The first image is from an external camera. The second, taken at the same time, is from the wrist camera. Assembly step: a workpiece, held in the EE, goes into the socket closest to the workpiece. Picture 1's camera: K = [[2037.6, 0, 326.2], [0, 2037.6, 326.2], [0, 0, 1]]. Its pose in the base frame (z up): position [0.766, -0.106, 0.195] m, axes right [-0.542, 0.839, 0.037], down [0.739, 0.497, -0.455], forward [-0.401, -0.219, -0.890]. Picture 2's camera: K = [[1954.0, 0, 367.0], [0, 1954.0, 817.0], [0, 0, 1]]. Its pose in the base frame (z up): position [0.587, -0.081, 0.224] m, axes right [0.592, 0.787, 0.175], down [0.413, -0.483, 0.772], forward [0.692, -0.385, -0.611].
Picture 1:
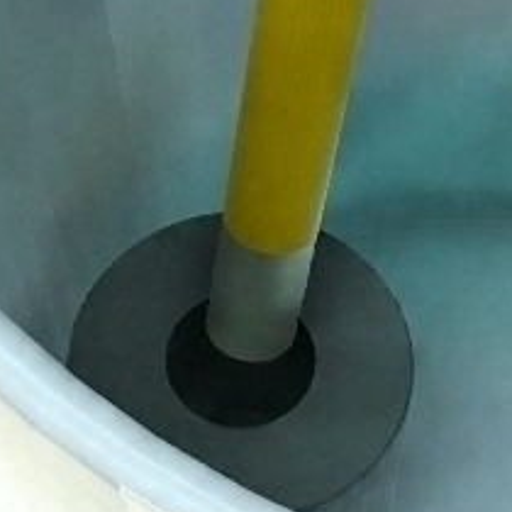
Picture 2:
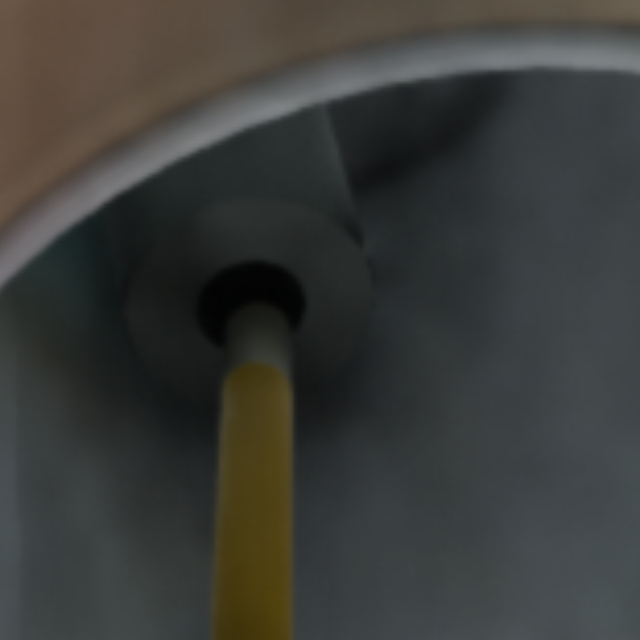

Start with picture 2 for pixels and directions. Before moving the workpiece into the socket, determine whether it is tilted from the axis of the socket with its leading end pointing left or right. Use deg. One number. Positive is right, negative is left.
7
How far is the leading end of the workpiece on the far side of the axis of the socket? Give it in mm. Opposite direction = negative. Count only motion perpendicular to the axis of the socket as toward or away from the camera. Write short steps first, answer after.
Picture 2: leading end at [258, 324], socket at [250, 308]
Picture 1: leading end at [247, 341], socket at [240, 359]
Let g be the gap along the axis, d the offset away from picture 2's camera, and s the offset to the right in picture 2
s ≈ 0.4 mm
In picture 2 it looks 1.9 mm out along the axis: 0.61 g + 0.79 d = 1.9
In picture 1 it looks 1.4 mm out along the axis: 0.44 g - 0.41 d - 0.8 s = 1.4
Solving: g = 3.6 mm, d = -0.4 mm
Answer: -0.4
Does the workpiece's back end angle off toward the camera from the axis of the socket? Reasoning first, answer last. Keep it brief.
If it were straight, the workpiece would be seen about 38° from end-on
It's seen about 28° from end-on
Its back end leans 38 - 28 = 10° toward the camera, so its leading end points away from the camera
Answer: yes
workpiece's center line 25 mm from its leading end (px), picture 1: [289, 123]
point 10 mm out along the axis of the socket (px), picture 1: [240, 301]
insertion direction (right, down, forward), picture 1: [-0.04, 0.46, 0.89]
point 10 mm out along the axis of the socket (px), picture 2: [263, 365]
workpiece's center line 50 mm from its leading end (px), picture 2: [252, 590]
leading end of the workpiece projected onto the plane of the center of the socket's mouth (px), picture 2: [254, 304]
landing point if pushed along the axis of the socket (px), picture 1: [247, 361]
